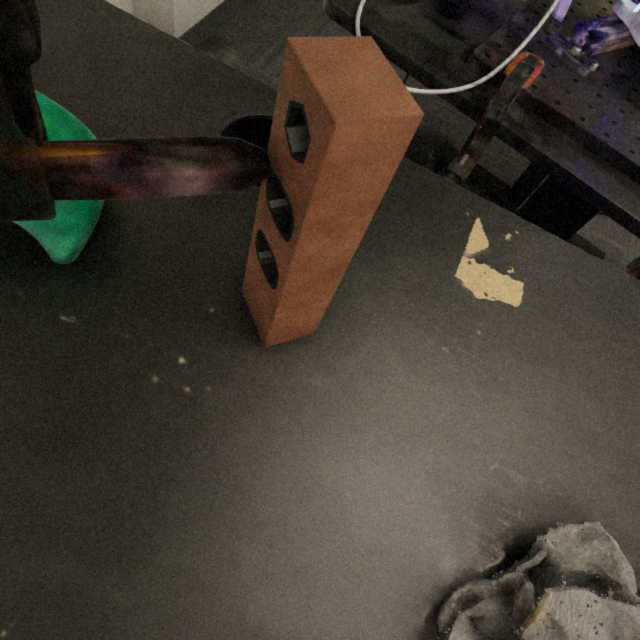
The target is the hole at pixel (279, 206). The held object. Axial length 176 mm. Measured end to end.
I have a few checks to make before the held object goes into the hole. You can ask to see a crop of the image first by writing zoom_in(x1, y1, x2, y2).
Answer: zoom_in(30, 0, 360, 330)
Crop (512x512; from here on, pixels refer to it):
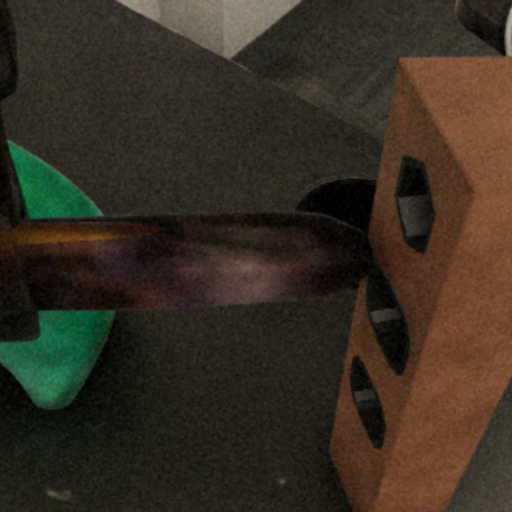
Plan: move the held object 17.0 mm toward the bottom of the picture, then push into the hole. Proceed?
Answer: No. Swing the held object's tail end 5.7 degrees toward the bottom of the picture and 3.0 degrees toward the viewer, pivoting on its leading end. Then make that move, and slide it straight in.
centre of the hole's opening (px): [386, 320]
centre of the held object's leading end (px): [367, 253]
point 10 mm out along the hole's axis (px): [350, 326]
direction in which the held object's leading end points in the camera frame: [0.92, -0.14, 0.36]
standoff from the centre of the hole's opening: 2.3 mm
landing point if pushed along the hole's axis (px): [375, 252]
